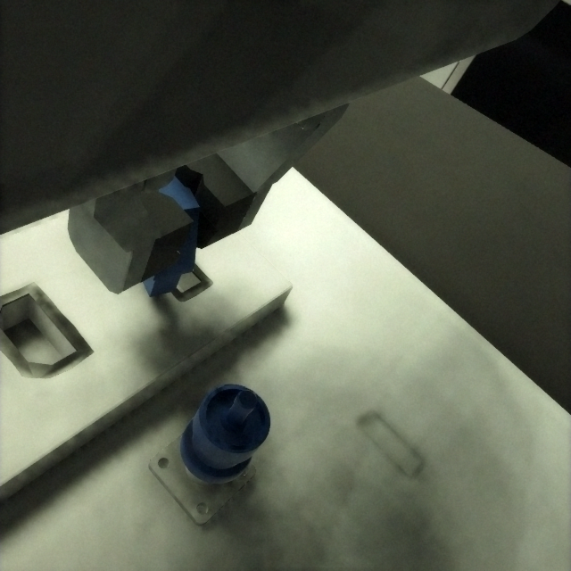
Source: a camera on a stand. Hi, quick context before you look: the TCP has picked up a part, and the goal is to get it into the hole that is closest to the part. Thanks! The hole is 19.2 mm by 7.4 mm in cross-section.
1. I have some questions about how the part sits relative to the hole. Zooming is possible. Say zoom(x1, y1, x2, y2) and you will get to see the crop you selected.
zoom(30, 140, 260, 370)
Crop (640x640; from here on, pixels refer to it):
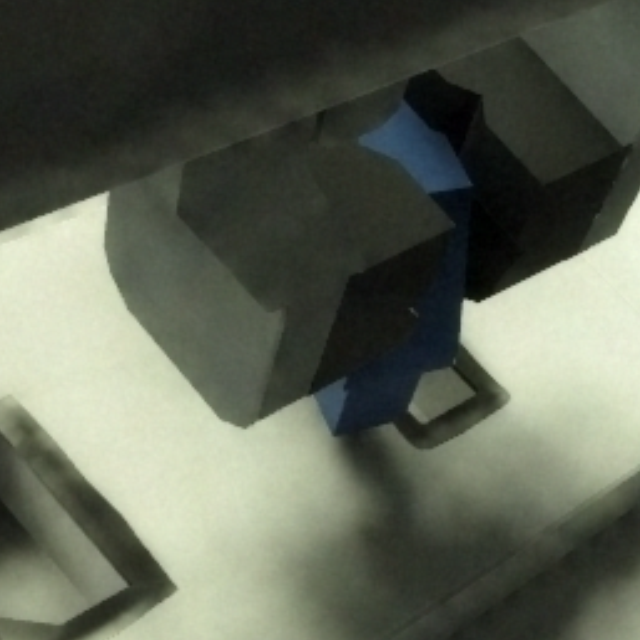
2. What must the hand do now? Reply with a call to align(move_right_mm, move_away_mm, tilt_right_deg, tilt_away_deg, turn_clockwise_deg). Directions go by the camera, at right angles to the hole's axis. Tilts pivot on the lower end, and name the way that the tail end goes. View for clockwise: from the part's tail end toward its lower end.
align(4.7, 5.7, -2, 4, -16)
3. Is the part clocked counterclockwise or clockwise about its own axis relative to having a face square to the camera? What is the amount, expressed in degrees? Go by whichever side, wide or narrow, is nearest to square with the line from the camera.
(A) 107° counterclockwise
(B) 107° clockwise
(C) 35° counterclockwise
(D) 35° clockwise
C
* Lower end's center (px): (328, 343)
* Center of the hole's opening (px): (385, 339)
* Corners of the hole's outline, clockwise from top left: (287, 286), (350, 257), (482, 392), (422, 426)
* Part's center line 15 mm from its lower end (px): (362, 237)
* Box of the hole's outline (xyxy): [287, 257, 482, 426]
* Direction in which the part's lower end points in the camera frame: [-0.38, 0.54, 0.75]
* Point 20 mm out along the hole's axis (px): (429, 187)
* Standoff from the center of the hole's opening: 4 mm
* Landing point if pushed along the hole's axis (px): (321, 371)
